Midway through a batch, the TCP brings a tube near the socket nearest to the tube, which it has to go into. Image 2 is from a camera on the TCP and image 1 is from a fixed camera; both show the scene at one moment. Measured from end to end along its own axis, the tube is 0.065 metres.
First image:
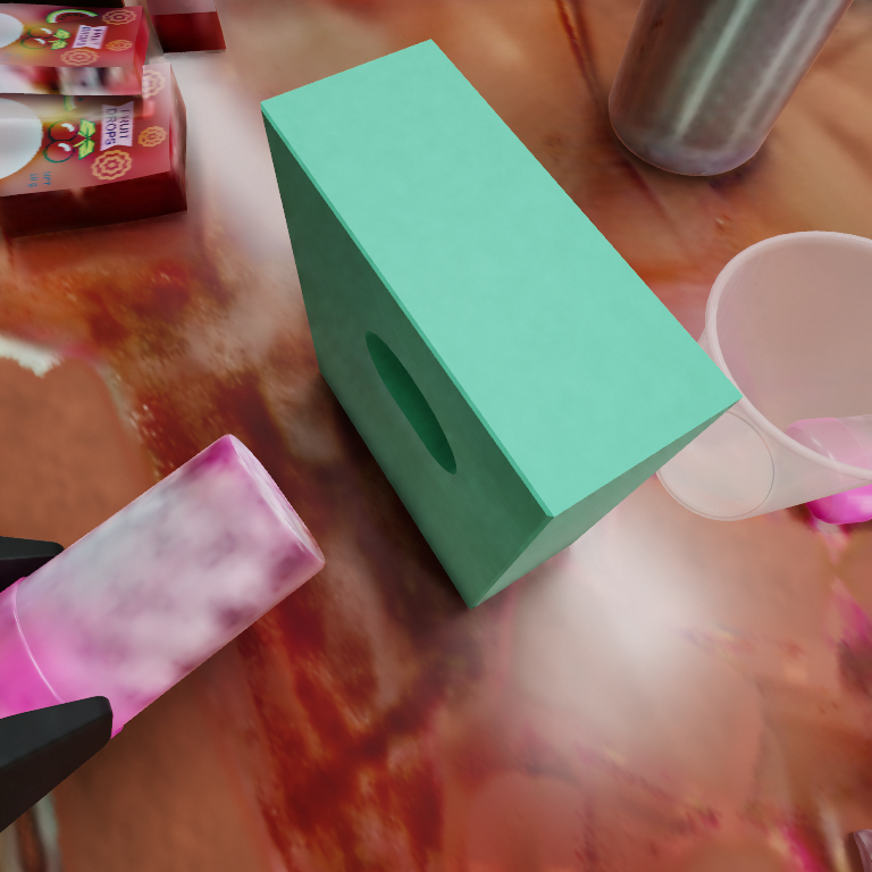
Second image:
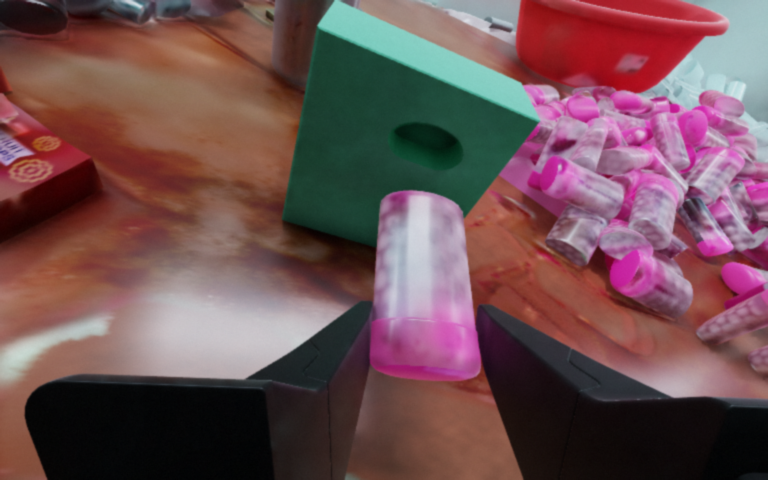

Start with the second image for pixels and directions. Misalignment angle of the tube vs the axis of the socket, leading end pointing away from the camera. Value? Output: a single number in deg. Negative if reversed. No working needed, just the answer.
-11.8
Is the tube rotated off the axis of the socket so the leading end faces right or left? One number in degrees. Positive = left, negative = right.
0.2
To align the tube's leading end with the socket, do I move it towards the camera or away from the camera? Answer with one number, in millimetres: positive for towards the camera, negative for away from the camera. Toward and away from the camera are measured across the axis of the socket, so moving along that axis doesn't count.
7.7
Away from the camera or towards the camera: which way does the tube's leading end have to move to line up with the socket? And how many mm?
towards, 7.7 mm
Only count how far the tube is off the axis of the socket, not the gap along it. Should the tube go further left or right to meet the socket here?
right
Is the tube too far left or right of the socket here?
left
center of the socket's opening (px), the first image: (409, 399)
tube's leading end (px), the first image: (276, 495)
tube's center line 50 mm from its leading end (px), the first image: (68, 652)
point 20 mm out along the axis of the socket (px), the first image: (323, 445)
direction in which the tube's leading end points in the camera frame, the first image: [0.79, -0.61, 0.11]
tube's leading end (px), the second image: (423, 206)
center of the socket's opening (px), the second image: (427, 146)
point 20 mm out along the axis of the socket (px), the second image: (427, 172)
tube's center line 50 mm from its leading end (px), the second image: (426, 328)
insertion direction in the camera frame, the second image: [0.07, -0.74, 0.67]
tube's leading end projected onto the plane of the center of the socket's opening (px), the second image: (422, 160)
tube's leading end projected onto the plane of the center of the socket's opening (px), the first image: (412, 420)
